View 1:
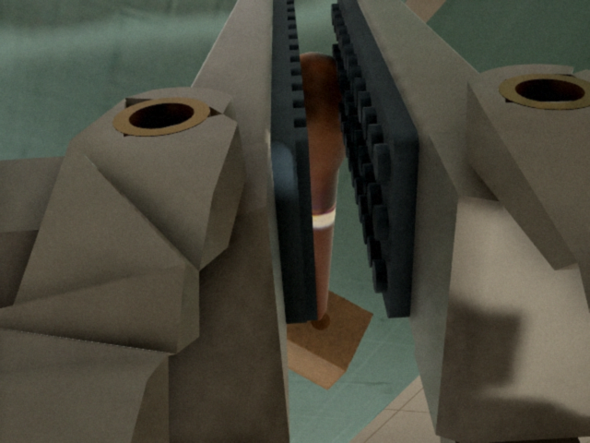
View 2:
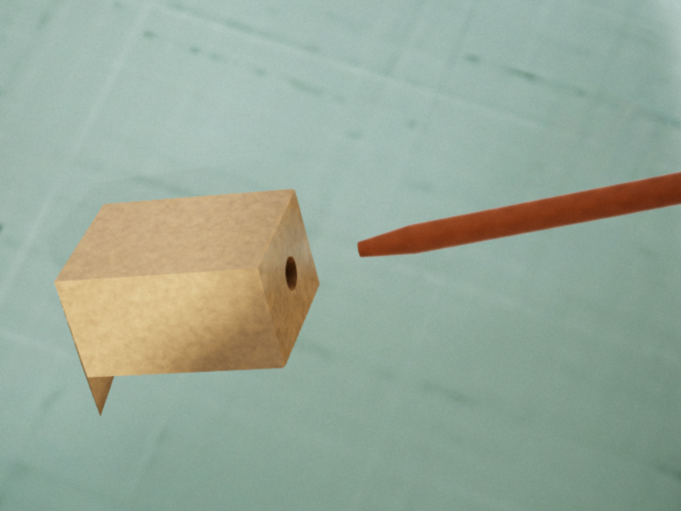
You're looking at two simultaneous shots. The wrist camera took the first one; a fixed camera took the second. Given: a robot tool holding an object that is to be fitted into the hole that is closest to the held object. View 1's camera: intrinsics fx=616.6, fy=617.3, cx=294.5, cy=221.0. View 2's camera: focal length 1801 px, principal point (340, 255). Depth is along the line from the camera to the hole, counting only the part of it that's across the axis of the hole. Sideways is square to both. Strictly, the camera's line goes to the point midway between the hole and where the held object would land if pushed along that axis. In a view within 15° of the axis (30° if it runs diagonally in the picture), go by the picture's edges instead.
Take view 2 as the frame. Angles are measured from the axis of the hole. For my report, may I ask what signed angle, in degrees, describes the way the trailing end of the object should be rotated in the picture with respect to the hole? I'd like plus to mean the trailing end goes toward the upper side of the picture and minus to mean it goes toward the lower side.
-7°
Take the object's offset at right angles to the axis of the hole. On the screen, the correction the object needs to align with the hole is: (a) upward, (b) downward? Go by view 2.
(b) downward
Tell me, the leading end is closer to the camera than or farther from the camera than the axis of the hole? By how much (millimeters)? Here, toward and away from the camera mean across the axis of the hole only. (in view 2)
closer, 0.4 mm
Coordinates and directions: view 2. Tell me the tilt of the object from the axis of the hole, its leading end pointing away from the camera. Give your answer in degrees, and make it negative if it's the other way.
-3
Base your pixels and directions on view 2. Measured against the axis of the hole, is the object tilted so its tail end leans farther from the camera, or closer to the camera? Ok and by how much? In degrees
farther, 3 degrees
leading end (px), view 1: (317, 315)
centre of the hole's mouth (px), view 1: (320, 320)
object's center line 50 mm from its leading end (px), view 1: (316, 273)
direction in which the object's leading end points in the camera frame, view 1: [0.04, 0.39, 0.92]
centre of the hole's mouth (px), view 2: (291, 273)
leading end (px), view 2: (359, 249)
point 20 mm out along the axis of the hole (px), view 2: (377, 267)
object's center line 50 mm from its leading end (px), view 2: (585, 204)
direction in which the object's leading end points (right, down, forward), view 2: [-0.95, 0.19, 0.24]
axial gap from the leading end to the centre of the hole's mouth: 16.3 mm
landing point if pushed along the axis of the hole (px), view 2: (289, 254)
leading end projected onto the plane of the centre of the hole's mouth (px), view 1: (311, 326)
